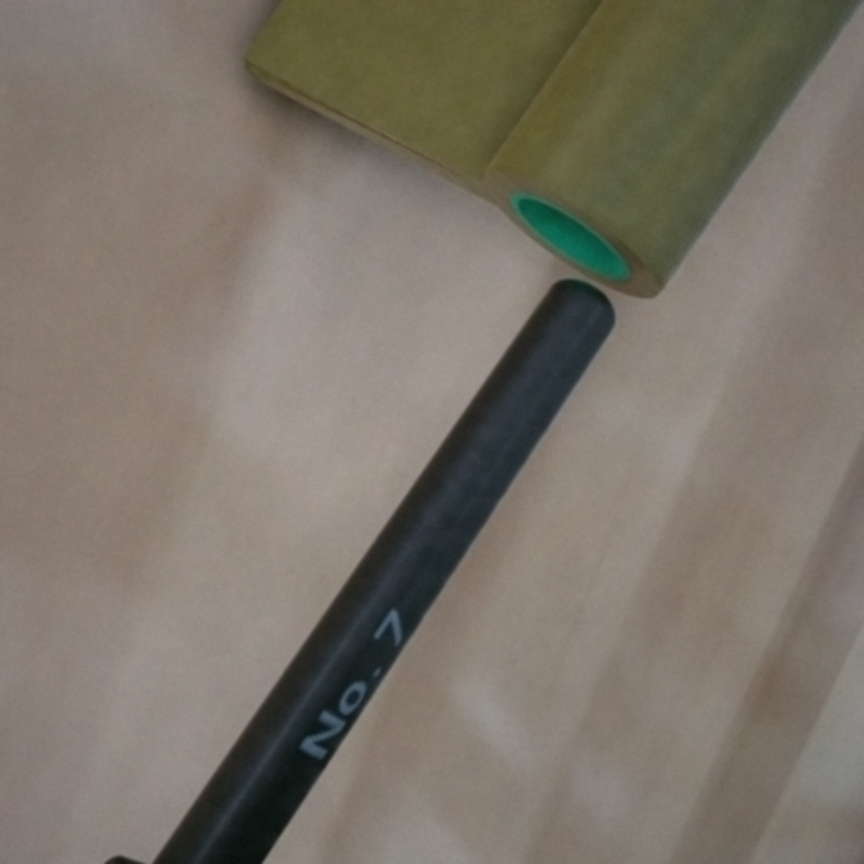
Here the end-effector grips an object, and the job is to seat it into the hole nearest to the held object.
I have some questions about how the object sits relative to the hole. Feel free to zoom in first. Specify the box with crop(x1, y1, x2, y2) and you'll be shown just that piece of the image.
crop(344, 70, 864, 590)
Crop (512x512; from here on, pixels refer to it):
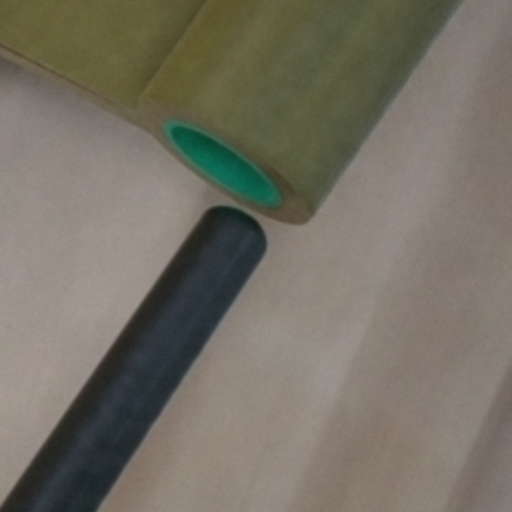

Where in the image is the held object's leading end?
x=245, y=216

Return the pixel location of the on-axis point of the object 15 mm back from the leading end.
x=159, y=345

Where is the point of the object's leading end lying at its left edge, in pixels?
x=215, y=196

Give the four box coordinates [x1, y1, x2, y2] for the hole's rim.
[170, 126, 274, 201]

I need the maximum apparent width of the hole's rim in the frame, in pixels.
124

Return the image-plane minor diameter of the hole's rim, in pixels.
31

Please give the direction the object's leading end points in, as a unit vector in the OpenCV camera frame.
[0.56, -0.82, 0.14]

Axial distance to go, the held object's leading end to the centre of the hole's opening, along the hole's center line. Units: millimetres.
3 mm

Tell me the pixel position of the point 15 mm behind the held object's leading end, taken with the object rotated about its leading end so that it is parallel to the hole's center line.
x=155, y=346

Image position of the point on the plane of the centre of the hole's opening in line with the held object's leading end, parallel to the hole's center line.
x=264, y=188

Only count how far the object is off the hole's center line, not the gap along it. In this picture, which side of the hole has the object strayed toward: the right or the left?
It has strayed toward the right.

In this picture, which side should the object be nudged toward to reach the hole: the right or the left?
It should be nudged toward the left.

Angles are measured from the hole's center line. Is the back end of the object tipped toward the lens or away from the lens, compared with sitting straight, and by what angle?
Toward the lens, 8°

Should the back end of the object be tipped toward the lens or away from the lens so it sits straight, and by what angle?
Away from the lens, 8°

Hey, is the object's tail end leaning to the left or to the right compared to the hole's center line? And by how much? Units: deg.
1° right

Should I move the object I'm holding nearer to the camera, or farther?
I should move it farther.

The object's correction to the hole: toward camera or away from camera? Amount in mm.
Away from camera, 2 mm.
